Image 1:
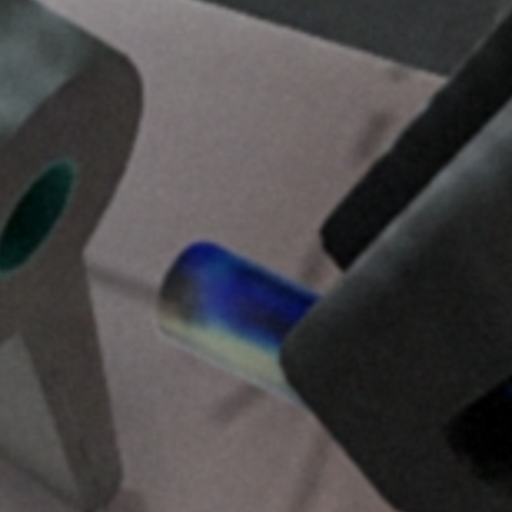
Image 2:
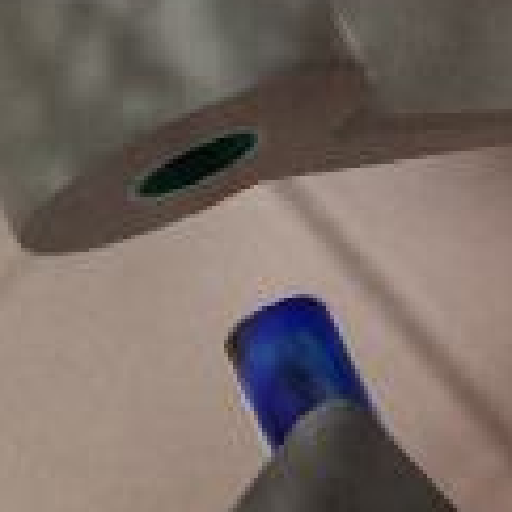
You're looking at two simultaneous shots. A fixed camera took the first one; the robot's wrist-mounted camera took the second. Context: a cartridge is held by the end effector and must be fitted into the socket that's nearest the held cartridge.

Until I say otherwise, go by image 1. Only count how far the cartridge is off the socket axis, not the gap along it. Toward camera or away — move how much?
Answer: 1 mm away from the camera.
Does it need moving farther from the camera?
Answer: Yes.
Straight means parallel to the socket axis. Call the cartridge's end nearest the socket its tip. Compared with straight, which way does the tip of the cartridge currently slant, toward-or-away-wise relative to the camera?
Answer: Away from the camera
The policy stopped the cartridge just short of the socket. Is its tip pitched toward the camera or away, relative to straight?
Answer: Its tip is pitched away from the camera.
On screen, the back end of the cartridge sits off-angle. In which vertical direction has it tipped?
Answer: Up
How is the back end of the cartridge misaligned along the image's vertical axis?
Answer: Tilted up
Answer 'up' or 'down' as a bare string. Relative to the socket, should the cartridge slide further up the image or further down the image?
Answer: down
